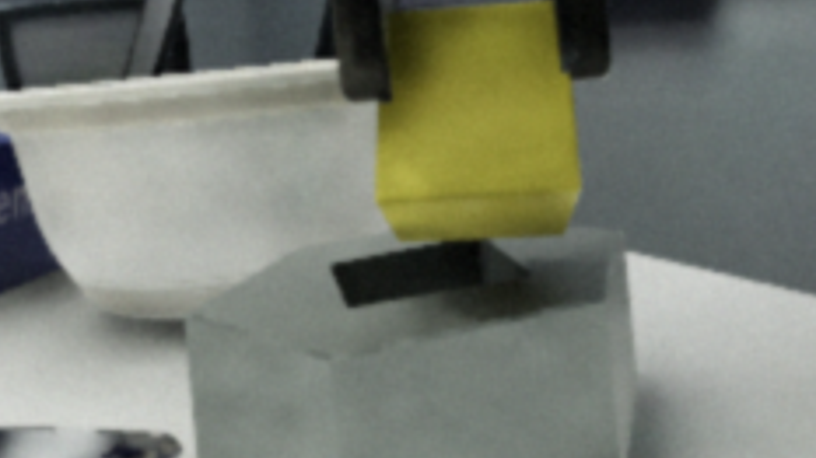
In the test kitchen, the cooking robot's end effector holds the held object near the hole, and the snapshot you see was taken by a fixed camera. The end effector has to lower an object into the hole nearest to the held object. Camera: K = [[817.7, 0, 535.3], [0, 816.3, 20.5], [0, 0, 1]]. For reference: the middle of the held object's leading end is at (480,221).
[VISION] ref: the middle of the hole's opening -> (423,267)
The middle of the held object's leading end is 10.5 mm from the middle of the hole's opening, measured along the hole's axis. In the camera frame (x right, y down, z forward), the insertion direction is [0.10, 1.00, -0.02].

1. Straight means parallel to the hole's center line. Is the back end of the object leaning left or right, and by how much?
Right, 4°

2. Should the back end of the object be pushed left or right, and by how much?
Left, 4°

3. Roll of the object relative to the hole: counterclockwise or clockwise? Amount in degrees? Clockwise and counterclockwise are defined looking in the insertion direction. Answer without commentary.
Clockwise, 16 deg

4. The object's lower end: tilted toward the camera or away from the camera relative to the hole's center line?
Toward

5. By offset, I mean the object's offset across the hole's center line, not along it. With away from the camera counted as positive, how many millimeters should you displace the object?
17.8 mm

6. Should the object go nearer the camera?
No
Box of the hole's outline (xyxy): [329, 234, 528, 305]
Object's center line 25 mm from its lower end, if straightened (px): (465,54)
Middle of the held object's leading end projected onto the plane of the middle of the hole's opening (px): (487,291)
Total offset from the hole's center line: 20.2 mm
